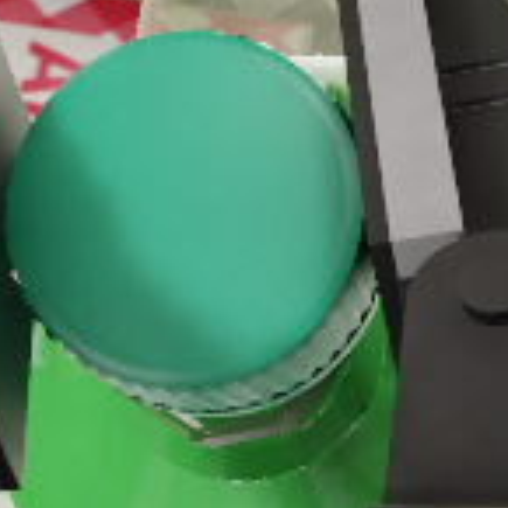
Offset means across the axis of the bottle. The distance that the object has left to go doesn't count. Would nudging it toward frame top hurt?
Yes

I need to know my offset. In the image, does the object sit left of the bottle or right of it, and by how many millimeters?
Right of it, 5.5 mm

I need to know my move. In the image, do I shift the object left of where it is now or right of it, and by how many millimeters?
Left of it, 5.5 mm

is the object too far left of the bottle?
no
